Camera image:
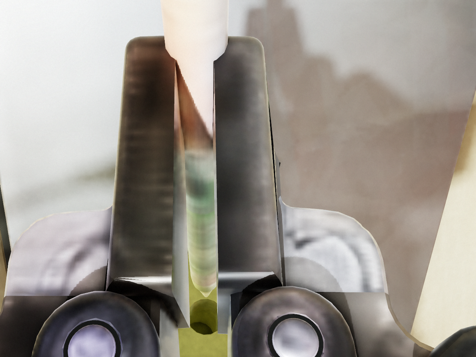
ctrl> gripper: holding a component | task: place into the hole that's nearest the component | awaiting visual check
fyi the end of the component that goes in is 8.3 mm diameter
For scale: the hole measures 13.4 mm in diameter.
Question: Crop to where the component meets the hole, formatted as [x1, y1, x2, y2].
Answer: [110, 207, 260, 357]
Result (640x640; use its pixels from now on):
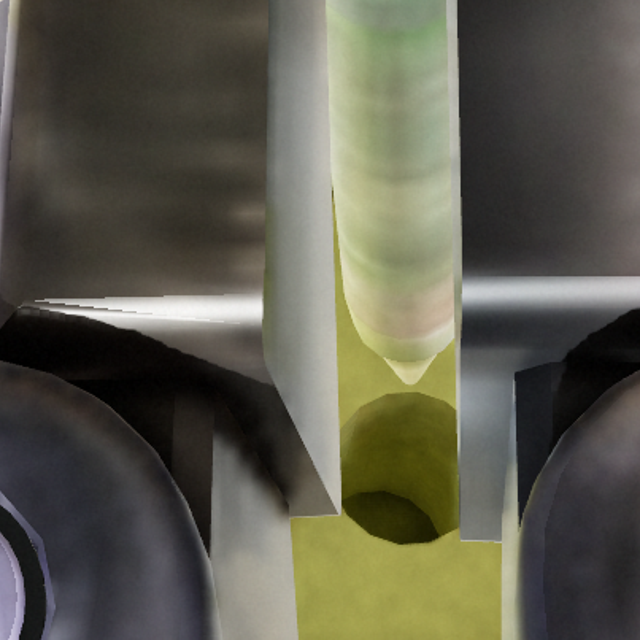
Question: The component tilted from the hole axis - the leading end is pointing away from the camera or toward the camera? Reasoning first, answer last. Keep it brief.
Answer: If it were straight, the component would be seen about 20° from end-on
It's seen about 18° from end-on
Its back end leans 20 - 18 = 2° toward the camera, so its leading end points away from the camera
Answer: Away
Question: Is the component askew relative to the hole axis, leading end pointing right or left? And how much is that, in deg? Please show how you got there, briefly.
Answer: Leading end at (410, 375)
50 mm back along its center line: (400, 87)
If it were straight, that would be at (506, 76)
The difference has a component of 96.7 px left
At about 18.24 px/mm, that's 96.7 / 18.24 = 5.3 mm
Its back end leans asin(5.3 / 50) = 6° that way, so its leading end points right
Answer: Right, 6°
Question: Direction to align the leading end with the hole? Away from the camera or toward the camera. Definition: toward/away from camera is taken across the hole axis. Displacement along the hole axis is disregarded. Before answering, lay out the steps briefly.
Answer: Leading end at (410, 375), hole at (408, 466)
Gap along the axis ≈ 36.5 mm
Pushed straight in, it lands at (365, 515)
Its miss has a component of 59.5 px toward the camera
Scale that way ≈ 11.38 px/mm
Offset = 59.5 / 11.38 = 5.2 mm
Answer: Away
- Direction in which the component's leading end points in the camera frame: [-0.04, 0.50, 0.86]
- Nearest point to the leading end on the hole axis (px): (460, 321)
